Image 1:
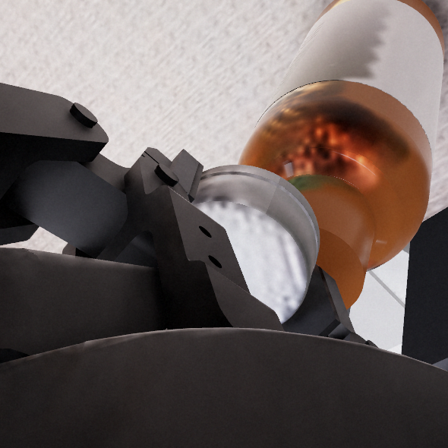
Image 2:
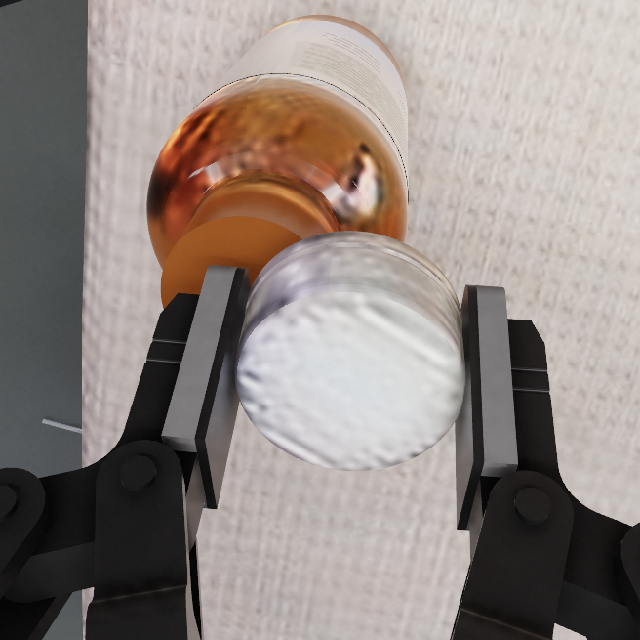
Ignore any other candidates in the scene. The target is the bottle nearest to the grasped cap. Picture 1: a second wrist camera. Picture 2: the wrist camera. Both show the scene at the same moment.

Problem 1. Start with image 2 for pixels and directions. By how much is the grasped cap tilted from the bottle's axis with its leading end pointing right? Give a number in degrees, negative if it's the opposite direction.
-3
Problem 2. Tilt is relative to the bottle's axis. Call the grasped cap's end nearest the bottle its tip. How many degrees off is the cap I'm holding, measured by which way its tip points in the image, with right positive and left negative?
-3°
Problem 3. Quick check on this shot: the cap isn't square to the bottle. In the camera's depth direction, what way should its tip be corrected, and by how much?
Away from the camera, 7°
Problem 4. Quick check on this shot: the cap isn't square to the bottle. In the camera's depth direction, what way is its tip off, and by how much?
Toward the camera, 7°
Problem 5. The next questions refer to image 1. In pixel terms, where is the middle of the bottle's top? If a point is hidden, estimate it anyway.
x=302, y=274
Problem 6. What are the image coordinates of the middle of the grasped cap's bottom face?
x=242, y=235
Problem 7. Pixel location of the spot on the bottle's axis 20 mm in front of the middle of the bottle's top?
x=288, y=323
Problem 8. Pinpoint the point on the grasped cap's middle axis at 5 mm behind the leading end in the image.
x=238, y=245
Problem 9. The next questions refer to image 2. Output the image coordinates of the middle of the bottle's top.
x=246, y=297
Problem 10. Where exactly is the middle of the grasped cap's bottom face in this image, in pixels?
x=353, y=324
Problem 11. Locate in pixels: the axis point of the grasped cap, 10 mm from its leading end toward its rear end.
x=349, y=357
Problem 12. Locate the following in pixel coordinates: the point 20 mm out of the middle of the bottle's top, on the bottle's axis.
x=223, y=348
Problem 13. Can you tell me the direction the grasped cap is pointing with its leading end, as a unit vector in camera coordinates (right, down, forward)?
[0.06, -0.49, 0.87]
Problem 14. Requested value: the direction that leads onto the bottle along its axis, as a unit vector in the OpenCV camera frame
[0.08, -0.38, 0.92]
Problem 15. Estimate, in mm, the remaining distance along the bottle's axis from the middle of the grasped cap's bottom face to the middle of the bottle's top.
5.1 mm
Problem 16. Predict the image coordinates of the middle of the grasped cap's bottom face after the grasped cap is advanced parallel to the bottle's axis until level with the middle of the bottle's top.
x=355, y=312
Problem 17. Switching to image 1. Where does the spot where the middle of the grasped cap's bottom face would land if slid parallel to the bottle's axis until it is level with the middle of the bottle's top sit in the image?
x=246, y=224
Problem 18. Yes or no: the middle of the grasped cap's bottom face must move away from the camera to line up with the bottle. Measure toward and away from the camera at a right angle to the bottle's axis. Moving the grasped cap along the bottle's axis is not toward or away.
Yes
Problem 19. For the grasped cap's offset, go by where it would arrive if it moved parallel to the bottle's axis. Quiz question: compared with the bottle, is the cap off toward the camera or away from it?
Toward it
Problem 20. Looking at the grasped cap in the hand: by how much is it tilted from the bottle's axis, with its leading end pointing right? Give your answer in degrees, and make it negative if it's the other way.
-2
